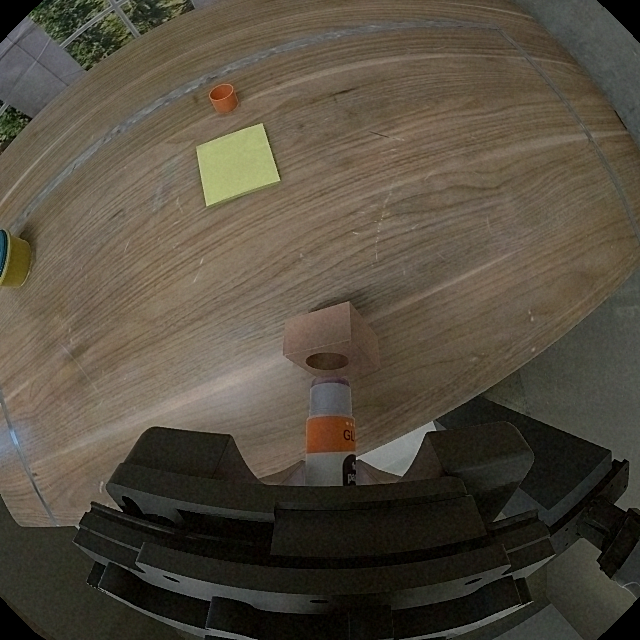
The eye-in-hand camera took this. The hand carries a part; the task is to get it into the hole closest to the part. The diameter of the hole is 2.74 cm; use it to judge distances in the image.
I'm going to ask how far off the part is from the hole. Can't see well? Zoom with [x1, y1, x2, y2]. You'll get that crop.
[190, 300, 420, 530]
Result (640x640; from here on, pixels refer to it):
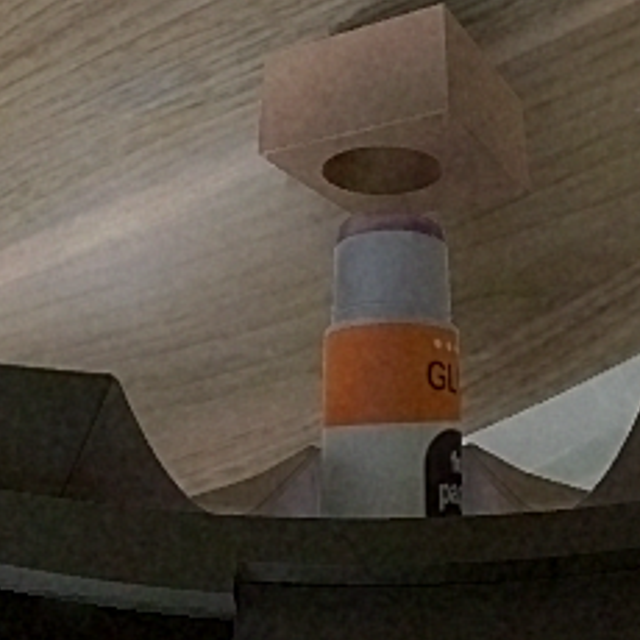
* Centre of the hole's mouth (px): [382, 172]
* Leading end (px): [390, 226]
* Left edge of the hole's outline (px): [321, 172]
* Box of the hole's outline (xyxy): [321, 146, 443, 194]
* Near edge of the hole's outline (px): [382, 146]
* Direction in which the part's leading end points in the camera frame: [0.01, -0.83, 0.57]
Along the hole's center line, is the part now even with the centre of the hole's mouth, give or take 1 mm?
No
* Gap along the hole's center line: 13.0 mm
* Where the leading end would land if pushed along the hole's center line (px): [390, 172]
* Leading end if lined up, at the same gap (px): [382, 226]
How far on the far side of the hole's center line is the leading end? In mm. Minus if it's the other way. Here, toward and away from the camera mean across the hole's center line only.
0.0
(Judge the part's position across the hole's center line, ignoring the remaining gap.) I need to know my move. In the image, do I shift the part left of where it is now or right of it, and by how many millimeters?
Left of it, 1.7 mm
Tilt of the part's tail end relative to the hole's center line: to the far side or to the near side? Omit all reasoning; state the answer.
Near side
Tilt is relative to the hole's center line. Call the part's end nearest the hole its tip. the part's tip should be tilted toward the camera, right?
yes
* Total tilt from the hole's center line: 2.6°
